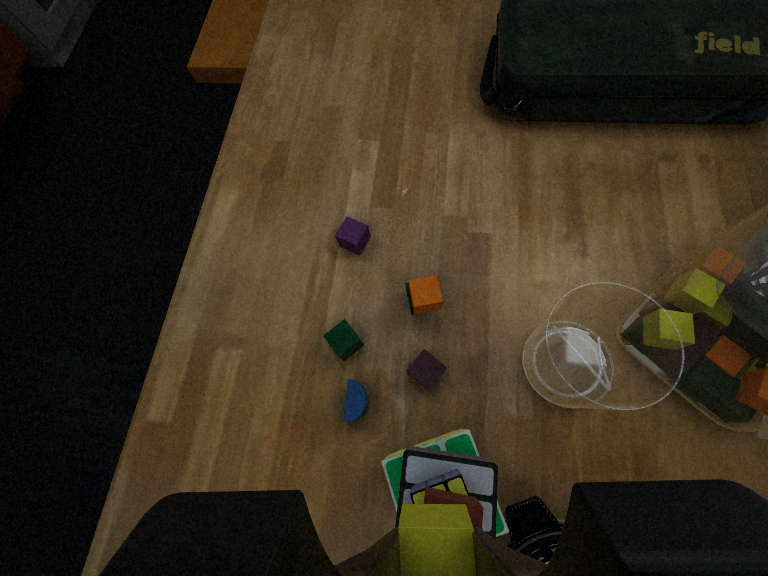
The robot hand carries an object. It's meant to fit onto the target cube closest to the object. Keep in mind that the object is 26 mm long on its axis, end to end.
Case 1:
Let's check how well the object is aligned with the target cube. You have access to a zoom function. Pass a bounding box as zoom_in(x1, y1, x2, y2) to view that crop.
zoom_in(330, 376, 530, 576)
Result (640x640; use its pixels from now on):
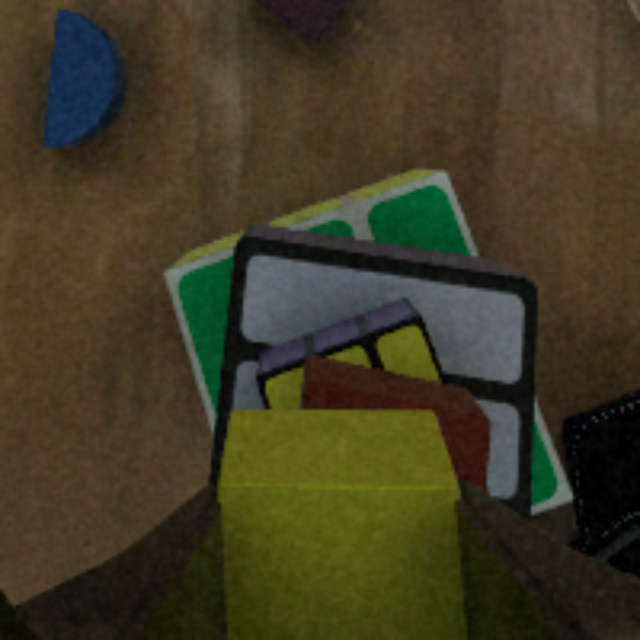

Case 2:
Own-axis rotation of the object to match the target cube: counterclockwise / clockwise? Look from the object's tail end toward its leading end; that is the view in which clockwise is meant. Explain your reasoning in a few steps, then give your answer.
Across its leading end, its midline runs from (233, 521) to (442, 523)
Matched to the target cube, that would run from (234, 499) to (442, 546)
So it's rolled about 11° counterclockwise
Answer: Clockwise

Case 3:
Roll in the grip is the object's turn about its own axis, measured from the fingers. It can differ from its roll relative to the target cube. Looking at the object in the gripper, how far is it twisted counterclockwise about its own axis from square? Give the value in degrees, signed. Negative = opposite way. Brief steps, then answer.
Across its leading end, its midline runs from (233, 521) to (442, 523)
Square in the fingers, that would run from (233, 523) to (442, 521)
So it's rolled about 1° clockwise
Answer: -1

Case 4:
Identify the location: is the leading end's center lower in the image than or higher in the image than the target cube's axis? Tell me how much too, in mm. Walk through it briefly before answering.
Leading end at (337, 522), target cube at (387, 503)
Gap along the axis ≈ 17.9 mm
Pushed straight on, it lands at (333, 486)
Its miss has a component of 15.8 px up in the image
Scale that way ≈ 8.48 px/mm
Offset = 15.8 / 8.48 = 1.9 mm
Answer: Higher, 1.9 mm

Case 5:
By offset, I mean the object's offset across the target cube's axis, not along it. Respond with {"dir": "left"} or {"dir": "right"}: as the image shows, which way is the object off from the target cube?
{"dir": "left"}

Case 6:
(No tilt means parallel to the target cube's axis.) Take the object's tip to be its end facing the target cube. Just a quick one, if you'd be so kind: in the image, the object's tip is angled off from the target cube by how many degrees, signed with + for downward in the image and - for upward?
-7°

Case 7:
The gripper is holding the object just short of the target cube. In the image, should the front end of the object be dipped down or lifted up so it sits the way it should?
down

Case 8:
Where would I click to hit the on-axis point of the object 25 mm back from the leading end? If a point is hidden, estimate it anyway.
(344, 622)

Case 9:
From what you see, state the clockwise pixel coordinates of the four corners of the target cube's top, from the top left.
(306, 378), (493, 418), (474, 638), (279, 591)

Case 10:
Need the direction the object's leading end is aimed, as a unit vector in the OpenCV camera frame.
[0.10, 0.22, 0.97]

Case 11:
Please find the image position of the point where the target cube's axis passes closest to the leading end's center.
(397, 541)
